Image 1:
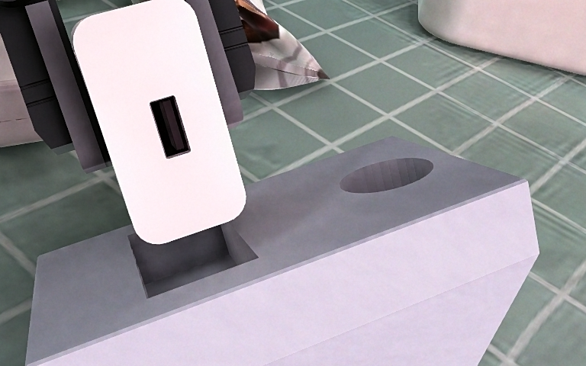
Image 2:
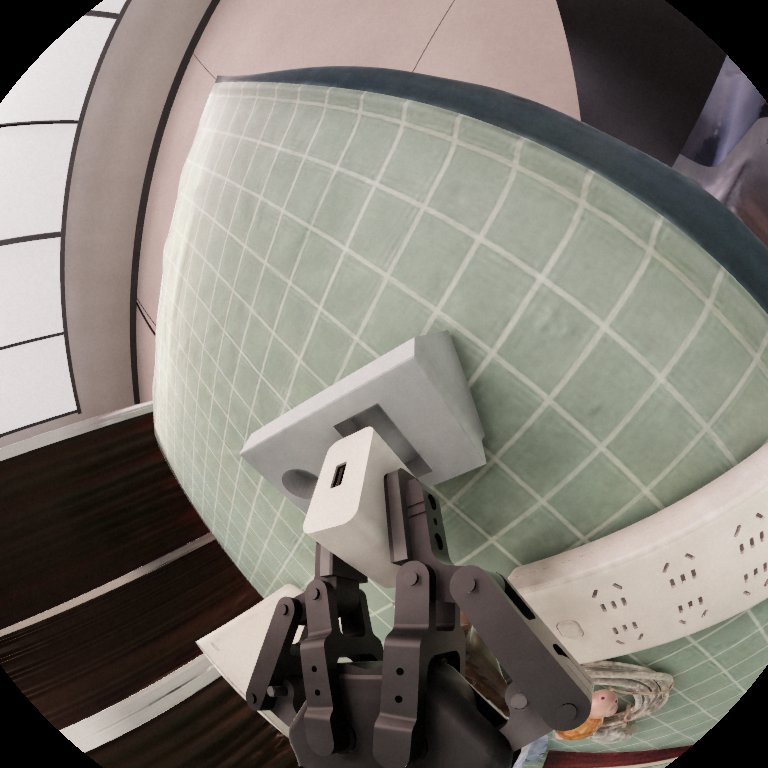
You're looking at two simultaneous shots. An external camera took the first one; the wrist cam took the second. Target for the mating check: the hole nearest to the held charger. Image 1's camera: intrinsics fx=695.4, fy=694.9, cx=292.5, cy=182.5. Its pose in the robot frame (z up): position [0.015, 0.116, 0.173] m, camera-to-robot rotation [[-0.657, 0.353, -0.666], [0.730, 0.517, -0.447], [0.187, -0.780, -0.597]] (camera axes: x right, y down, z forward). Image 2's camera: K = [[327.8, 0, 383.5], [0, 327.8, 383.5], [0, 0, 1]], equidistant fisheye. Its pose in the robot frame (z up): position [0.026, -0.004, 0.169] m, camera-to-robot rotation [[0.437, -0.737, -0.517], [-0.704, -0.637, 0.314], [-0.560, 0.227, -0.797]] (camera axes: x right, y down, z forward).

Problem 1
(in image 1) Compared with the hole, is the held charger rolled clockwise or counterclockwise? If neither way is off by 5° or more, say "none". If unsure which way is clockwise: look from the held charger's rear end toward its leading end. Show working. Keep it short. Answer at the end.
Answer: Across its leading end, its midline runs from (138, 219) to (221, 192)
Matched to the hole, that would run from (138, 219) to (221, 192)
So it's rolled about 0°
Answer: none

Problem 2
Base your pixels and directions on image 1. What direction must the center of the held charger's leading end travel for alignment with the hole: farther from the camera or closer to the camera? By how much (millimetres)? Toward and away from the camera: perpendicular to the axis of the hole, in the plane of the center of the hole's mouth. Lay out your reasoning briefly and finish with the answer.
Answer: Image 1: leading end at (180, 205), hole at (185, 245)
Image 2: leading end at (382, 468), hole at (384, 450)
Let g be the gap along the axis, d the offset away from image 1's camera, and s the offset to the right in image 1
s ≈ 1.8 mm
In image 1 it looks 10.0 mm out along the axis: 0.95 g + 0.33 d = 10.0
In image 2 it looks 0.1 mm across the axis (right is positive): 0.58 d - 0.81 s = 0.1
Solving: g = 9.6 mm, d = 2.7 mm
Answer: Closer, 2.7 mm
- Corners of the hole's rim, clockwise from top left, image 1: (127, 235), (214, 205), (259, 257), (146, 298)
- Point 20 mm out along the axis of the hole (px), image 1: (162, 172)
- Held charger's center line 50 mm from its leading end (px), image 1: (119, 9)
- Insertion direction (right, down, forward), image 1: [0.25, 0.93, 0.29]
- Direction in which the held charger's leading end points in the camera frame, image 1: [0.24, 0.93, 0.29]
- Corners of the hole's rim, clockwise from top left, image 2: (332, 426), (377, 403), (433, 471), (390, 487)
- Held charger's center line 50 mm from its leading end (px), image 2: (369, 561)
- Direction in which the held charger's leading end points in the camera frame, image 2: [0.10, -0.51, 0.85]
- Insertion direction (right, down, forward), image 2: [0.09, -0.51, 0.85]
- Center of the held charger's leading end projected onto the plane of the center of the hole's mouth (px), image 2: (384, 455)
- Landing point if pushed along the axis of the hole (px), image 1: (191, 240)
